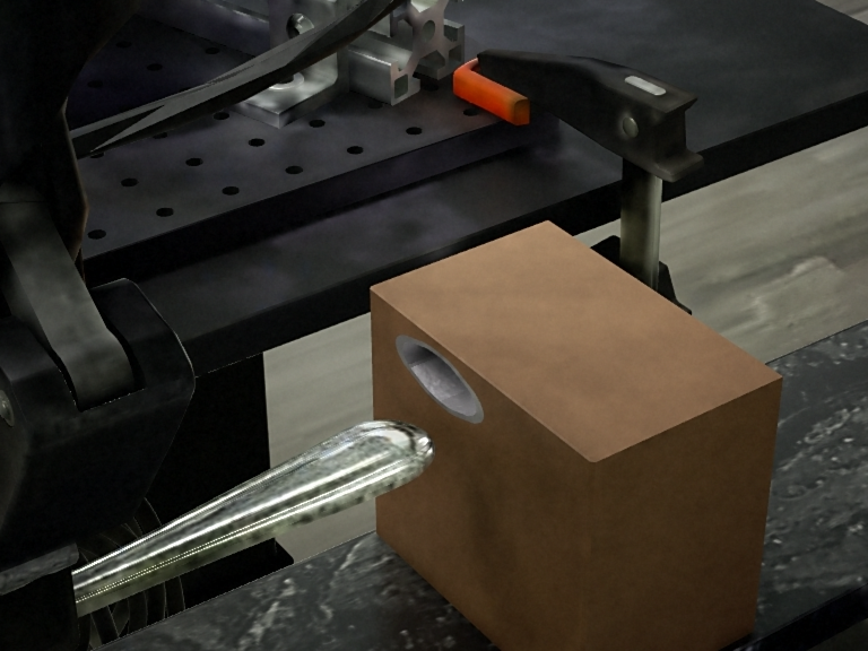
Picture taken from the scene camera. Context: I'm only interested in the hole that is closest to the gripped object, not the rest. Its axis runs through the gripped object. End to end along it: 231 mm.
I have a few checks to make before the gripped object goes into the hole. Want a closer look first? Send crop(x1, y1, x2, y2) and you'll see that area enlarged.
crop(80, 181, 550, 651)
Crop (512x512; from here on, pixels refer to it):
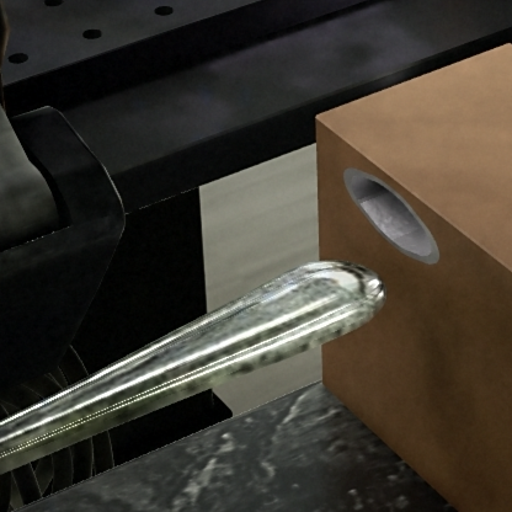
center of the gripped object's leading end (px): (375, 276)
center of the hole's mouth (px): (390, 215)
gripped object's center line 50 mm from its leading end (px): (157, 374)
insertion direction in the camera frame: [0.82, -0.32, 0.48]
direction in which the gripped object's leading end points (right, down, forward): [0.82, -0.34, 0.47]
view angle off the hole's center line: 61.8 degrees
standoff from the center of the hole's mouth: 8.6 mm
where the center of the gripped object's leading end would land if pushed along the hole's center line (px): (410, 261)
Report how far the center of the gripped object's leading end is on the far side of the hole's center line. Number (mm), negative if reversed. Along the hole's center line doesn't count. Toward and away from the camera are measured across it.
-0.4
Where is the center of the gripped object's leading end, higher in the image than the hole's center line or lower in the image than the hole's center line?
lower
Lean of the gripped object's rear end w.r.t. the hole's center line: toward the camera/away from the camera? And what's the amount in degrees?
away, 0.9 degrees
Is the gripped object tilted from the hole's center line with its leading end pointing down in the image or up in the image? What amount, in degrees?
up, 1.2 degrees
